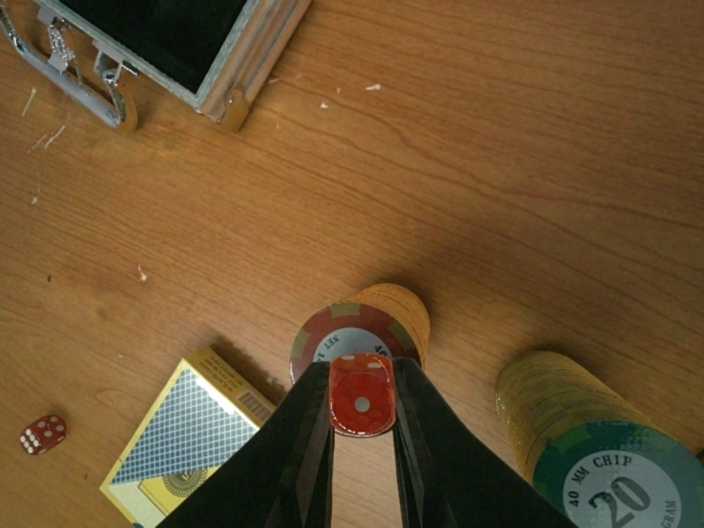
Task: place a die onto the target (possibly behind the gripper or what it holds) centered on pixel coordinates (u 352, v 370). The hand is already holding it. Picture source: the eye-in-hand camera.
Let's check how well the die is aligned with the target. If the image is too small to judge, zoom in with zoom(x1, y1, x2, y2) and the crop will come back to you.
zoom(220, 200, 510, 490)
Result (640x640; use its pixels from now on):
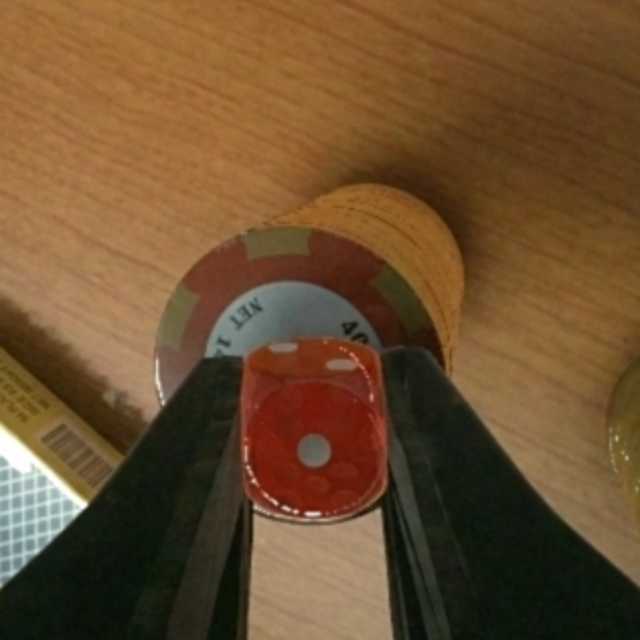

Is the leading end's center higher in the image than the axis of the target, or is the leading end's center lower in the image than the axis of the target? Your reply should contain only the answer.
Lower

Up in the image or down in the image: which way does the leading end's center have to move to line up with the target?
Up

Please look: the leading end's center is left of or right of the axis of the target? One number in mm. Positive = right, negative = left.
3

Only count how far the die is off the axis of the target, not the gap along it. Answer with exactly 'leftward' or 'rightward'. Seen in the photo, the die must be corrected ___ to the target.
leftward

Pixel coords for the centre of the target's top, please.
[293, 376]

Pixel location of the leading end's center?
[313, 396]

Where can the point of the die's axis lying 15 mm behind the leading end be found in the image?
[313, 447]

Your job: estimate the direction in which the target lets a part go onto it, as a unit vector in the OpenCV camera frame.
[0.25, -0.02, 0.97]

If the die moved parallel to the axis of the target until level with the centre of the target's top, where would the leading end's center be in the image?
[316, 391]

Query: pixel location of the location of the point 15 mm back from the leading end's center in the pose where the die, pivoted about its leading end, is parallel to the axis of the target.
[283, 442]

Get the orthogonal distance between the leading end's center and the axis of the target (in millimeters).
4 mm
